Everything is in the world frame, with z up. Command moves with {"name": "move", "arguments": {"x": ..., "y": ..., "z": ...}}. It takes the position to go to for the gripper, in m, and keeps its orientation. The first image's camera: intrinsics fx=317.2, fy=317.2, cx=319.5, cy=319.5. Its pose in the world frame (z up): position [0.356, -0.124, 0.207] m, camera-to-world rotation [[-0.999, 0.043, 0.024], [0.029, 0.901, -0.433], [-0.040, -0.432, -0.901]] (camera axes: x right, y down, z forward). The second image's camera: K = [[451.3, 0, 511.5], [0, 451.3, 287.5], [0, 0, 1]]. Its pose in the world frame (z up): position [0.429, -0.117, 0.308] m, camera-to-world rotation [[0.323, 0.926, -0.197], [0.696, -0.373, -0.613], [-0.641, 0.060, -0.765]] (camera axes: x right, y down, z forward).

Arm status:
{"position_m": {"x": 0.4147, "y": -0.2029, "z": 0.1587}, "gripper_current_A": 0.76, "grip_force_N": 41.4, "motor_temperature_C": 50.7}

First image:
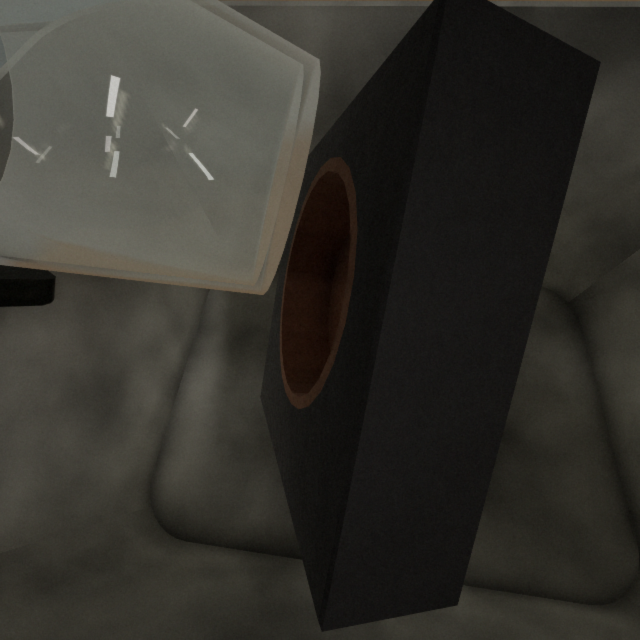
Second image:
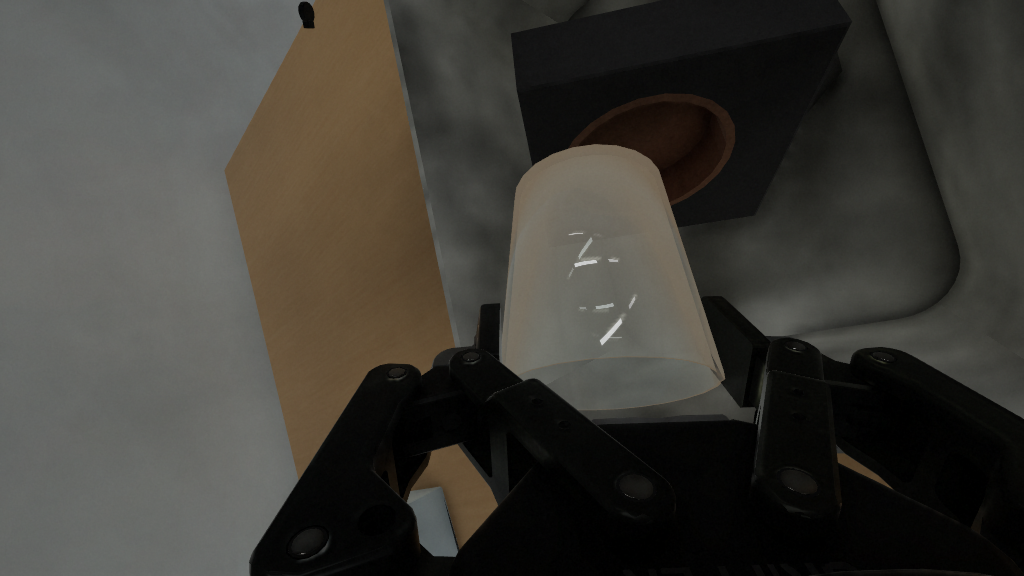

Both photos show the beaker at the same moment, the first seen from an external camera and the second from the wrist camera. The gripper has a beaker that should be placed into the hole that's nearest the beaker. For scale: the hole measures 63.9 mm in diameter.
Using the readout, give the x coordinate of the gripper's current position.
0.4147 m
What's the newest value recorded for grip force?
41.4 N
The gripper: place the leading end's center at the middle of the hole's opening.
{"name": "move", "arguments": {"x": 0.4099, "y": -0.1817, "z": 0.1416}}
